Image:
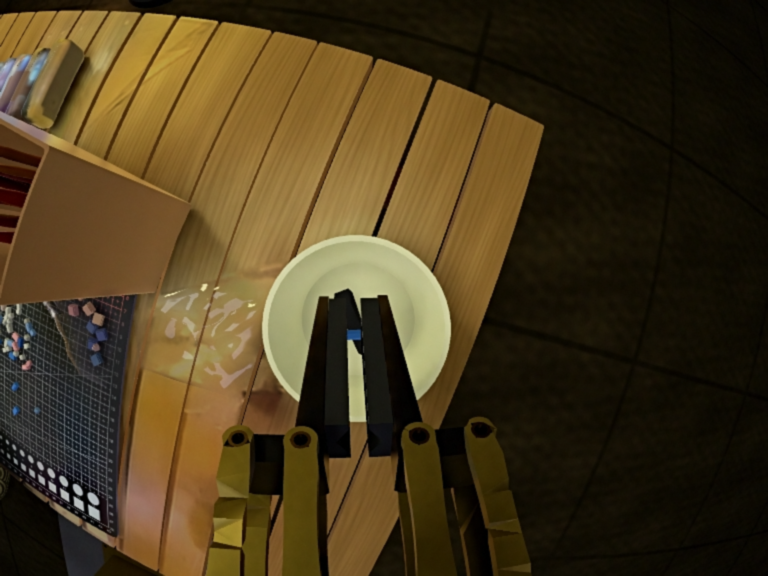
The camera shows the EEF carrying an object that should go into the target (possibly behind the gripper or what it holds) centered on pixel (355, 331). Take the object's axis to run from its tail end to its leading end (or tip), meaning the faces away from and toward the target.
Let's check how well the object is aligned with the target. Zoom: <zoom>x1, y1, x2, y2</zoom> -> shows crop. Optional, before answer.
<zoom>250, 170, 560, 480</zoom>
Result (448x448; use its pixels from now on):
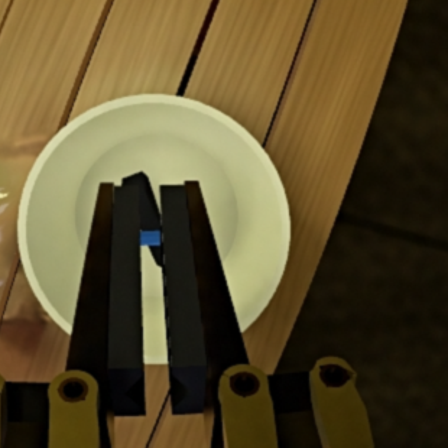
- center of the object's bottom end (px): (150, 237)
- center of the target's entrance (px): (153, 233)
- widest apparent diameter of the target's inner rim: 256 px
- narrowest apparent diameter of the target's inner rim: 251 px
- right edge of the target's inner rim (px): (281, 232)
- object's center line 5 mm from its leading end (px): (150, 239)
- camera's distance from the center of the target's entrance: 19.4 cm
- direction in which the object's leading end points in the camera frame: [-0.09, -0.03, 1.00]
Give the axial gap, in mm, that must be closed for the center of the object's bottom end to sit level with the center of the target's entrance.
Hard to tell from nearly end-on: roughly 5 to 25 mm. A side view would settle it.
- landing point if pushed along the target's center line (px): (151, 232)
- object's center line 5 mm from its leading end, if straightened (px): (149, 239)
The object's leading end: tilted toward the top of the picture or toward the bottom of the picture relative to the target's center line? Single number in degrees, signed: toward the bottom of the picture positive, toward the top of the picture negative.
0
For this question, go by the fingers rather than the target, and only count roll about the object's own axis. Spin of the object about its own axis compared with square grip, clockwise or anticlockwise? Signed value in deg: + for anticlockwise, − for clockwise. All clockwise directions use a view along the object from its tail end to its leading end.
1
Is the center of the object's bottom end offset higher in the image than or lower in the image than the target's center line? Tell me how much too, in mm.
higher, 0.4 mm
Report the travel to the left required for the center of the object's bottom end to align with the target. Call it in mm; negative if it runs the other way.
-0.6
